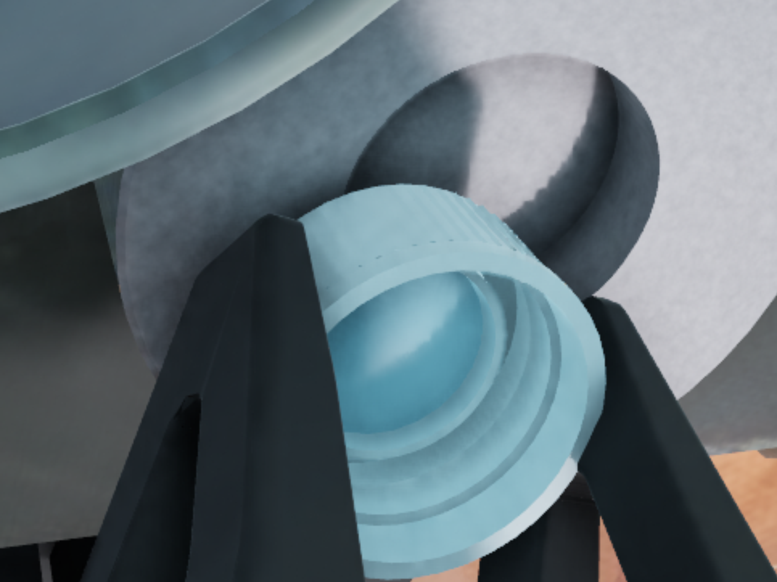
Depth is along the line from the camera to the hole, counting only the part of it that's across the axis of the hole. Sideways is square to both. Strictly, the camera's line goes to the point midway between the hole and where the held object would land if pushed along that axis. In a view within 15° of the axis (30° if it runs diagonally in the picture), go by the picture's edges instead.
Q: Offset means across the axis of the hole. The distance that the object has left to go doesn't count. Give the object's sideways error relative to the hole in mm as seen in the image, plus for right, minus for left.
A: -16.0 mm
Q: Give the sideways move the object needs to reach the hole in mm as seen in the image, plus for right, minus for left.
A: +16.0 mm
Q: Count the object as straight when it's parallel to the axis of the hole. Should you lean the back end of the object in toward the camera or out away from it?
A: away
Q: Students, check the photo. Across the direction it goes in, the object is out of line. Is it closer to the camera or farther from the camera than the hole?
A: Farther
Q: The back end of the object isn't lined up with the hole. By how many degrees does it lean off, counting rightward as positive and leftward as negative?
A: +5°
